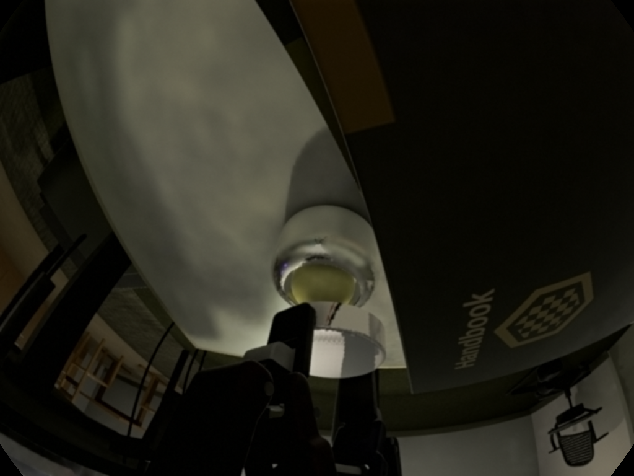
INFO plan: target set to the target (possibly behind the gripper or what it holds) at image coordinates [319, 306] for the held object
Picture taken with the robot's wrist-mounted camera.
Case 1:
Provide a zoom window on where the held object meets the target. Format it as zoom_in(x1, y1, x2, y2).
zoom_in(260, 250, 410, 400)
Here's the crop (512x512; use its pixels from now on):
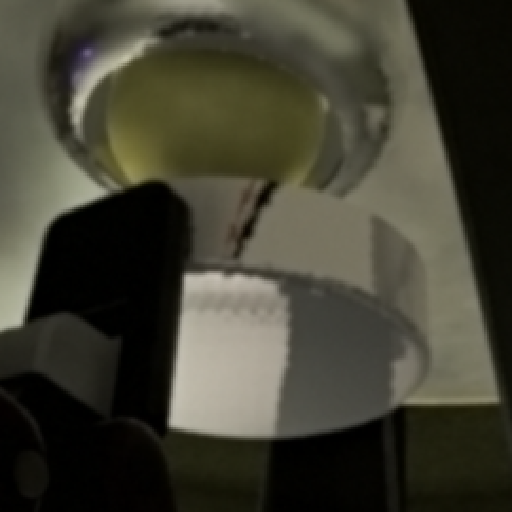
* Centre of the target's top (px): [204, 194]
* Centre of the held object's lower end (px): [236, 290]
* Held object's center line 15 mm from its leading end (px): [228, 369]
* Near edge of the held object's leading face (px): [256, 178]
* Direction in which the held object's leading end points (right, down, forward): [0.12, -0.62, 0.78]
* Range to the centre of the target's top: 16.2 cm
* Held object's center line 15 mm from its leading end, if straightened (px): [227, 369]
